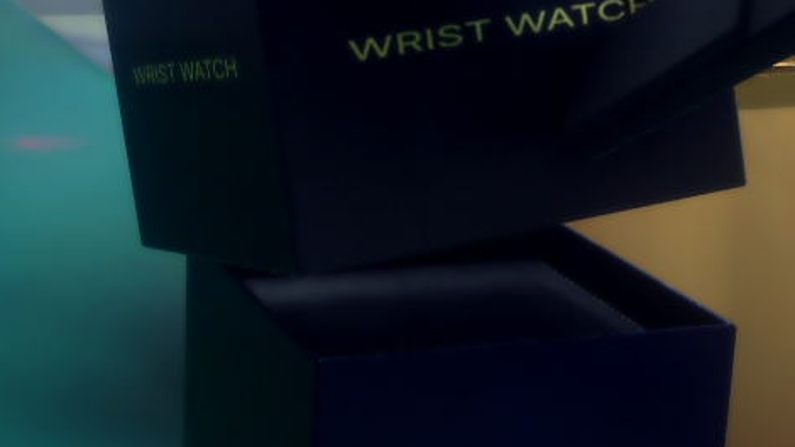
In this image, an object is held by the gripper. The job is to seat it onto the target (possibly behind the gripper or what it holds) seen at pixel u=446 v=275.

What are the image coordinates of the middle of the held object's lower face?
(425, 218)
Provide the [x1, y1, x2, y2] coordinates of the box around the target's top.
[183, 209, 742, 362]
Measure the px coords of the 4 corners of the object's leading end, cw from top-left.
(140, 247), (518, 174), (749, 185), (299, 278)
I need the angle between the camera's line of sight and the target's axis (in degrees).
73
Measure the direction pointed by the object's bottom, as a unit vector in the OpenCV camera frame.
[0.15, 0.98, 0.12]
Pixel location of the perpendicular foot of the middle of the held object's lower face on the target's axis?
(449, 204)
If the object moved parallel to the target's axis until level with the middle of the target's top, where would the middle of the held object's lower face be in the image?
(422, 291)
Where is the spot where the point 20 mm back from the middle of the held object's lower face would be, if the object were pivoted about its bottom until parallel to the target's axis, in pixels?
(430, 120)
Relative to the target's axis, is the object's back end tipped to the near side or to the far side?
far side
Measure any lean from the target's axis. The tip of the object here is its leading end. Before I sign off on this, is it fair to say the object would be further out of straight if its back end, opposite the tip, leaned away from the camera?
Yes
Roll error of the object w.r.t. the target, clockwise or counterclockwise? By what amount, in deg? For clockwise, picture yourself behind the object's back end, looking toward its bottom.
4° counterclockwise
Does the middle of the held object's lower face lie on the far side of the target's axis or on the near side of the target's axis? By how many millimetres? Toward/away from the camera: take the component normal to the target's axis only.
11.8 mm to the near side
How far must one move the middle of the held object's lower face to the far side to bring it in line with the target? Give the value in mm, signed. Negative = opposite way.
+11.8
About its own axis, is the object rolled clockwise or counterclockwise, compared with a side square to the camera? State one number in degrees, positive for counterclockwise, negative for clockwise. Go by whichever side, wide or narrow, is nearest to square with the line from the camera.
+25
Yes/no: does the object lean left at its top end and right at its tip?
yes
